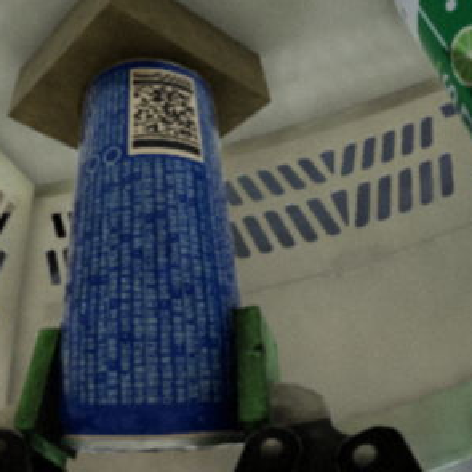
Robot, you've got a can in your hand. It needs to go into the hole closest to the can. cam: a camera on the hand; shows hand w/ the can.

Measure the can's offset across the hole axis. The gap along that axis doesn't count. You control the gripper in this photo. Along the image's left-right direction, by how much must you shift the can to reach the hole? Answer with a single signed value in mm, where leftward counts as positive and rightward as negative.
+4 mm

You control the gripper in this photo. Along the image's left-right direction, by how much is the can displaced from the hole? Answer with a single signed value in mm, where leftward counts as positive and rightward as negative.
-4 mm

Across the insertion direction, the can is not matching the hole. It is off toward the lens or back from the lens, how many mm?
Toward the lens, 8 mm.
